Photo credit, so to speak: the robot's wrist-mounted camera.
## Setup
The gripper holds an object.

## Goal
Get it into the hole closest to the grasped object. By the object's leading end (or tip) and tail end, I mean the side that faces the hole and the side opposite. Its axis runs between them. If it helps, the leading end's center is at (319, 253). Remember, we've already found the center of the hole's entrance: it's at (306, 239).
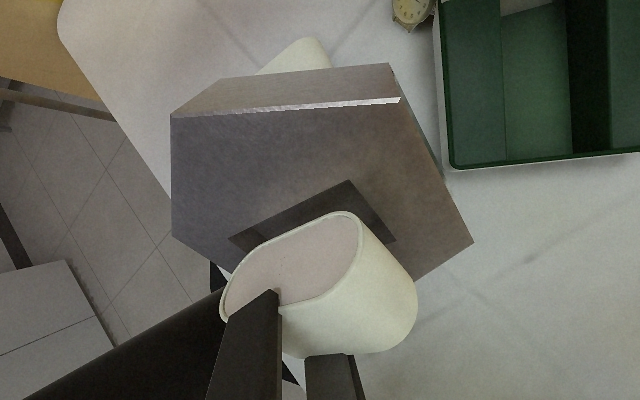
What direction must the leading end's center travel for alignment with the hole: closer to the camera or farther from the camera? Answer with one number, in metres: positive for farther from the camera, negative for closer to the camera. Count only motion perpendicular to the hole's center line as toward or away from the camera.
-0.0037
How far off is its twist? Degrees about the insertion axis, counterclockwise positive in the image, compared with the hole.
+2
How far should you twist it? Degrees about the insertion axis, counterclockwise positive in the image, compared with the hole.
-2
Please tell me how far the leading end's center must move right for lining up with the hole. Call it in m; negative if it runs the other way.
-0.0074
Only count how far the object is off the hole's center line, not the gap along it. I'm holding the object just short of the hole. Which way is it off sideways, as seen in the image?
Right.
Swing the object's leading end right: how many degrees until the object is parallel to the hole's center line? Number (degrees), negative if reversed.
-1
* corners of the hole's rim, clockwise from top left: (226, 238), (349, 178), (398, 241), (280, 277)
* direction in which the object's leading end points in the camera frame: [0.13, -0.66, 0.74]
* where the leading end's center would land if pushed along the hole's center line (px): (320, 246)
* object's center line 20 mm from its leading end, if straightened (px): (313, 291)
